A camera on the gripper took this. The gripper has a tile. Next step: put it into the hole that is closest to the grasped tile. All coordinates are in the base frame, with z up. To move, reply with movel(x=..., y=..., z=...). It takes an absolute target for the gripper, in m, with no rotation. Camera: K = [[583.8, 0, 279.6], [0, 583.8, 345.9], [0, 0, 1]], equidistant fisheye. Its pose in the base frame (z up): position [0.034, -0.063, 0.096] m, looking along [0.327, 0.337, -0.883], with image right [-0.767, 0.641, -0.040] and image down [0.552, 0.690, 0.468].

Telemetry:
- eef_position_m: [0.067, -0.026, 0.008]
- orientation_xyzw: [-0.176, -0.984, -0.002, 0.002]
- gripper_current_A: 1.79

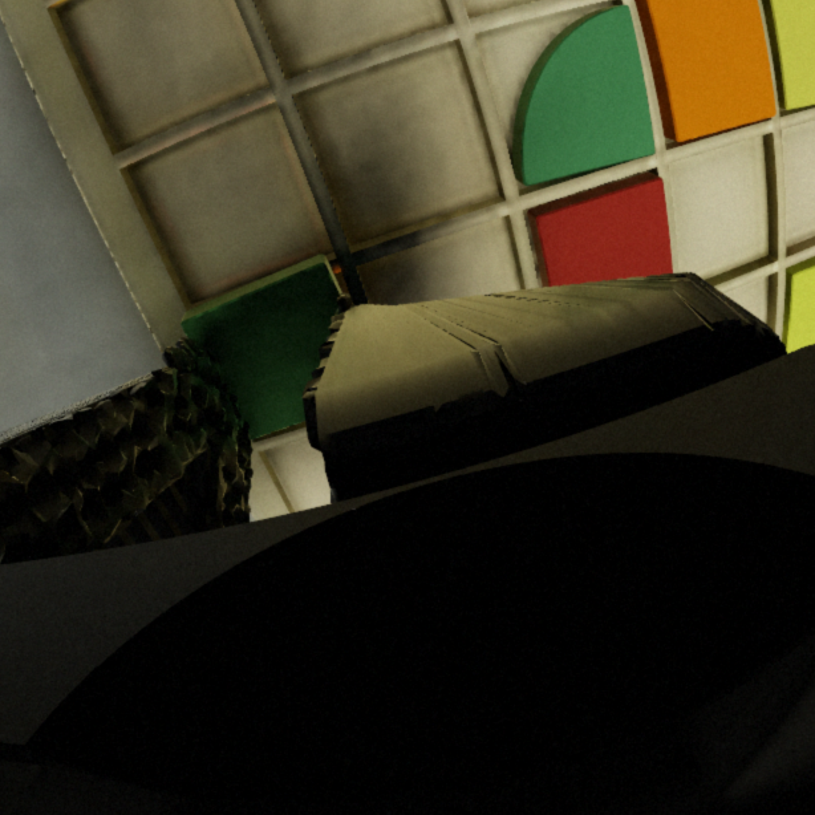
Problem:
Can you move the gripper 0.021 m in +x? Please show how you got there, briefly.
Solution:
Now at [0.067, -0.026, 0.008]
Move by [0.021, 0.000, 0.000]
x: 0.067 + 0.021 = 0.088
y: -0.026 + 0.000 = -0.026
z: 0.008 + 0.000 = 0.008
Final answer: movel(x=0.088, y=-0.026, z=0.008)
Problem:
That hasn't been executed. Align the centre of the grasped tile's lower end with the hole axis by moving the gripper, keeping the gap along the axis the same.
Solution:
movel(x=0.069, y=-0.022, z=0.008)
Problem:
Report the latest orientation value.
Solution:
[-0.176, -0.984, -0.002, 0.002]
